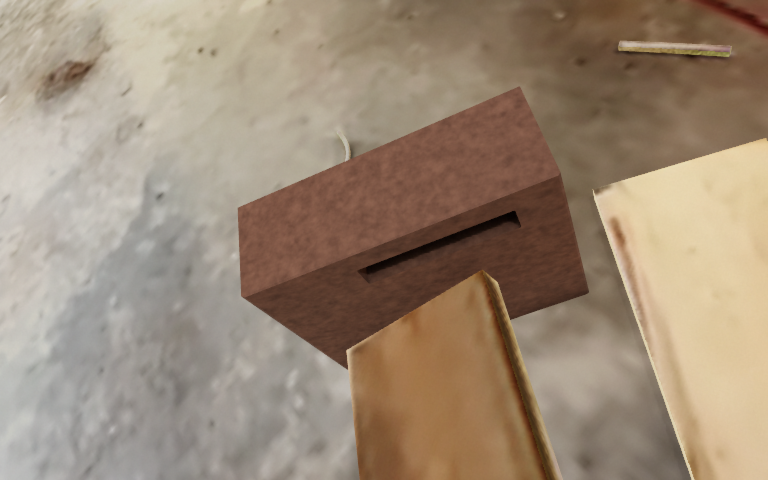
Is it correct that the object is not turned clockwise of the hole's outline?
Yes

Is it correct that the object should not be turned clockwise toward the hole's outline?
No

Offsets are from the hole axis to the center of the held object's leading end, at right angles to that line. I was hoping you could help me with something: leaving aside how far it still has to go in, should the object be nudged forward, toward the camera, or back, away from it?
forward

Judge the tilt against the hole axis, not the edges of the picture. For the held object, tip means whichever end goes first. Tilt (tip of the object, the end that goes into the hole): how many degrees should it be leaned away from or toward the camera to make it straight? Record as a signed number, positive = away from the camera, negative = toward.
-11°

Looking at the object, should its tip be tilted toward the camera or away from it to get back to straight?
toward

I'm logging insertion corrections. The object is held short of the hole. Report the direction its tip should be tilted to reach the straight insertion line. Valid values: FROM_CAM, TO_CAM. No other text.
TO_CAM

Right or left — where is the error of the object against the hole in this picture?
Left

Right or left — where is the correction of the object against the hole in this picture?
Right
